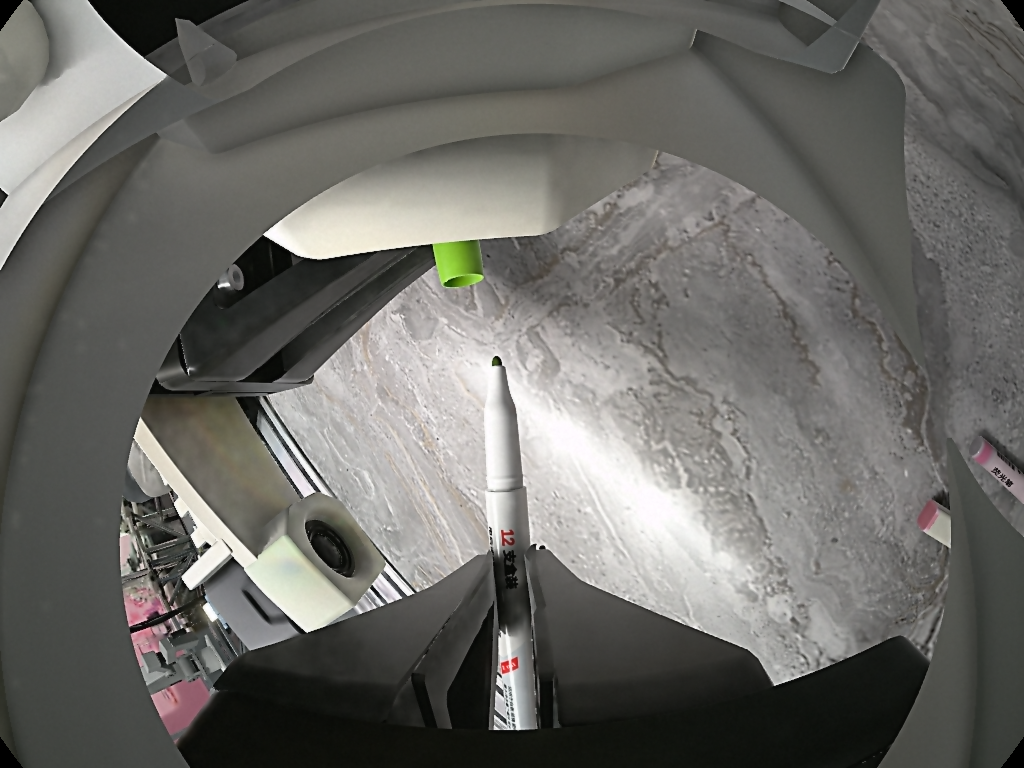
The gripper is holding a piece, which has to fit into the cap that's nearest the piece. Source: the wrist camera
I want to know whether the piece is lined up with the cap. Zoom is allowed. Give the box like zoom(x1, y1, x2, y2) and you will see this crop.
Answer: zoom(330, 180, 630, 480)
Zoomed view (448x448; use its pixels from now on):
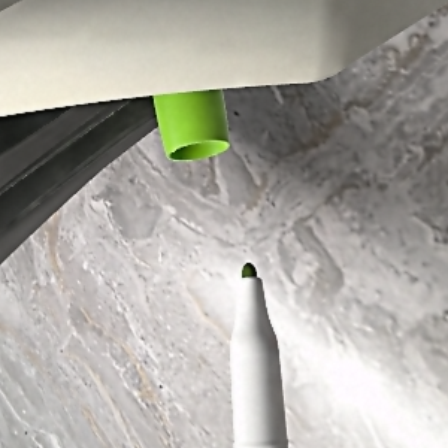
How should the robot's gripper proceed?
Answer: Swing the piece's tail end 7 degrees to the right and 4 degrees away from the viewer, pivoting on its leading end. Shift the piece 5 mm to the left. Then slide it straight in.
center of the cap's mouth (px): x=198, y=151
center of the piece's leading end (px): x=248, y=262
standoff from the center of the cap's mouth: 20 mm
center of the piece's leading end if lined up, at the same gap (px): x=221, y=268
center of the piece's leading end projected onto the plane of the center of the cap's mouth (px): x=225, y=145
